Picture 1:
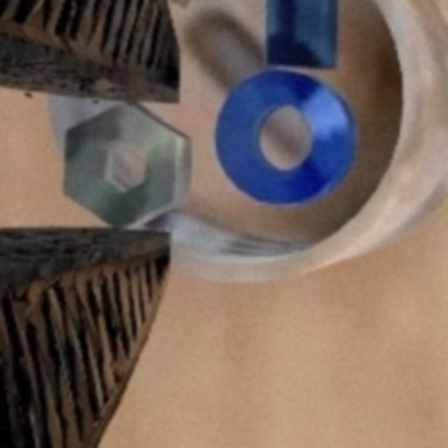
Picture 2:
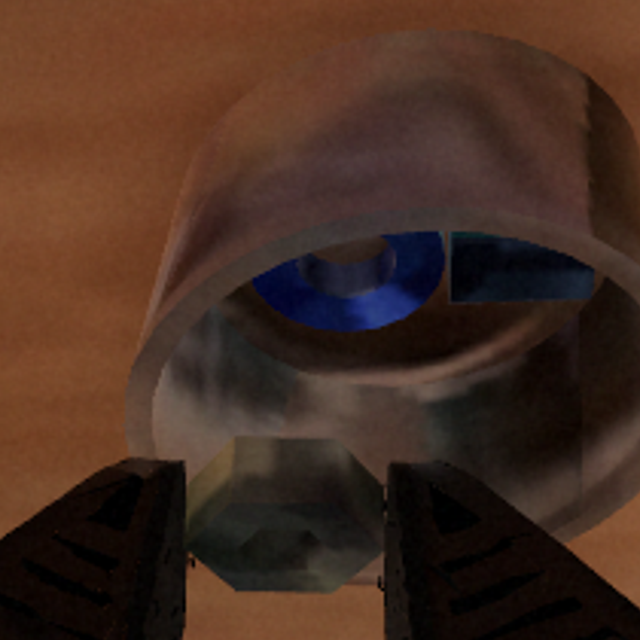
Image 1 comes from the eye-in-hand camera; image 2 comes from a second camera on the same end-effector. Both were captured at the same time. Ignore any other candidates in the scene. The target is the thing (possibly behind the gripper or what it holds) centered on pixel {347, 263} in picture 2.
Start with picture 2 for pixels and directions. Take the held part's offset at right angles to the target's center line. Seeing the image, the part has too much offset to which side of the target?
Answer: The left
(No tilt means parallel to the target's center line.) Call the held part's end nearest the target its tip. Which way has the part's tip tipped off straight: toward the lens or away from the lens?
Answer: Toward the lens, by 5°.
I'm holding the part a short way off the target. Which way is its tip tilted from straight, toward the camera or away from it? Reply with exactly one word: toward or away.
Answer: toward
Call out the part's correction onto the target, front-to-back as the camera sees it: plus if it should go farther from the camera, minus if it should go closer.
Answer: +5 mm
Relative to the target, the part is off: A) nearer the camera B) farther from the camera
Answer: A
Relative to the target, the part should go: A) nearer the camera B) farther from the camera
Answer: B
